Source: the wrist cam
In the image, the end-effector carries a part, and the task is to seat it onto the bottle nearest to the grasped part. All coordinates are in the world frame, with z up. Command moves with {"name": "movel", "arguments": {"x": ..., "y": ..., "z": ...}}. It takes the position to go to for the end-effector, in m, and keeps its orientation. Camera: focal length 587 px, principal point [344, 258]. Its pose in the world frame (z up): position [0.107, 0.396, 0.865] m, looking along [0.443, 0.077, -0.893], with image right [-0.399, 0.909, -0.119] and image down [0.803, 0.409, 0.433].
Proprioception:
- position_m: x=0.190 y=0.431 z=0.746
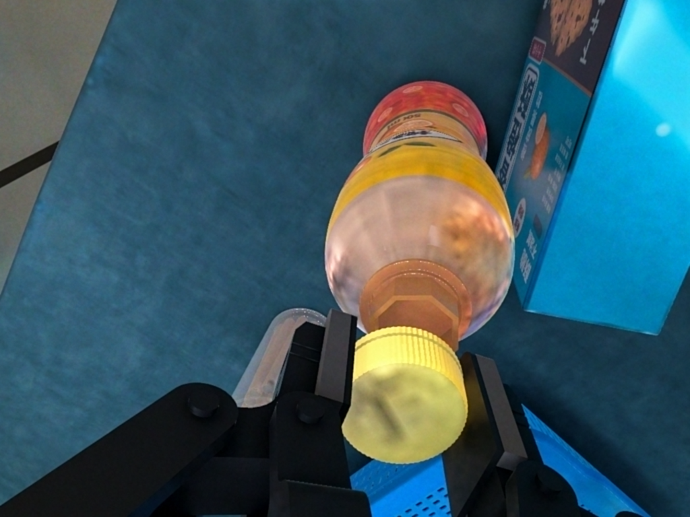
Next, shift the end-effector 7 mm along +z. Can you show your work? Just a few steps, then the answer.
Now at x=0.190 y=0.431 z=0.746
Move by x=0.000 y=0.000 z=0.007
x: 0.190 + 0.000 = 0.190
y: 0.431 + 0.000 = 0.431
z: 0.746 + 0.007 = 0.753
So: {"name": "movel", "arguments": {"x": 0.190, "y": 0.431, "z": 0.753}}

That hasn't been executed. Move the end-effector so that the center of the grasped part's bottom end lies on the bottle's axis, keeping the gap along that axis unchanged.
{"name": "movel", "arguments": {"x": 0.186, "y": 0.432, "z": 0.746}}
